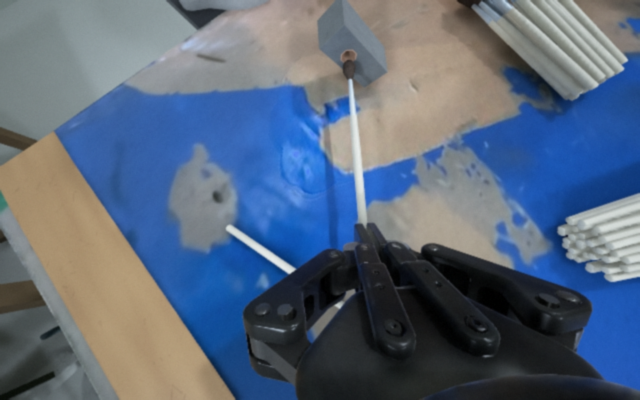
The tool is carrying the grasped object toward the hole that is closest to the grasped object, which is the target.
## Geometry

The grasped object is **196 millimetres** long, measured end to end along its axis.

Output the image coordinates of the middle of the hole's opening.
[348, 56]
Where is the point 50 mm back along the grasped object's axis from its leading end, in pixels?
[352, 108]
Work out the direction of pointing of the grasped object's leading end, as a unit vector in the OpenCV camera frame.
[-0.05, -0.98, 0.21]
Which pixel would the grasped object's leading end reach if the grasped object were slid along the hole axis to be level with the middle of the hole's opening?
[348, 60]
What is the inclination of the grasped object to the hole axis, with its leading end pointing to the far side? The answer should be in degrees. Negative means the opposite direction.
0
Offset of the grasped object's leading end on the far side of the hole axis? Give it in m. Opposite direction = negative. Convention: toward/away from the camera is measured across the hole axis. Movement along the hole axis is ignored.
+0.0036
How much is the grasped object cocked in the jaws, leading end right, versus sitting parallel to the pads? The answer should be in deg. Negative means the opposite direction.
-1
